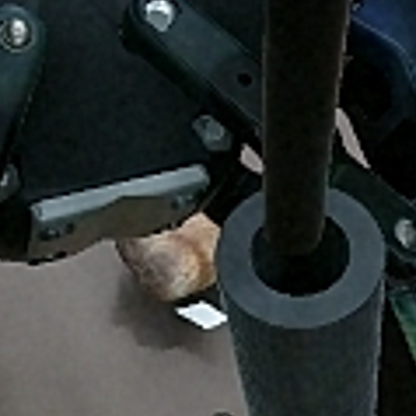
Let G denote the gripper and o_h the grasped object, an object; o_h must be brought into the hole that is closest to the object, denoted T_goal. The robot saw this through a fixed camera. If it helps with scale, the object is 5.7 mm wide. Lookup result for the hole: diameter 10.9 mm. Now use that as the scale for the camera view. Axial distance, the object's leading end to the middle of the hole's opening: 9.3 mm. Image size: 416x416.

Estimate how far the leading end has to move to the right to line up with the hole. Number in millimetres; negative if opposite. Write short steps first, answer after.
Leading end at (293, 229), hole at (299, 251)
Gap along the axis ≈ 9.3 mm
Pushed straight in, it lands at (296, 278)
Its miss has a component of 5.0 px to the left
Scale that way ≈ 9.34 px/mm
Offset = 5.0 / 9.34 = 0.5 mm
Answer: 0.5
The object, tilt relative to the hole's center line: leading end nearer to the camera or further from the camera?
Further
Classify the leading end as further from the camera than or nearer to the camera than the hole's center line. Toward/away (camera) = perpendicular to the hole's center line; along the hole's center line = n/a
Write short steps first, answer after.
Leading end at (293, 229), hole at (299, 251)
Gap along the axis ≈ 9.3 mm
Pushed straight in, it lands at (296, 278)
Its miss has a component of 26.0 px nearer to the camera
Scale that way ≈ 8.07 px/mm
Offset = 26.0 / 8.07 = 3.2 mm
Answer: Nearer
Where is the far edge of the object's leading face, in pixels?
(291, 203)
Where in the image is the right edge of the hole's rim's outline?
(350, 248)
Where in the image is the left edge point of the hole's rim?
(249, 254)
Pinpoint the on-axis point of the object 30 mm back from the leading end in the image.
(305, 34)
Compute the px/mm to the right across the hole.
9.3
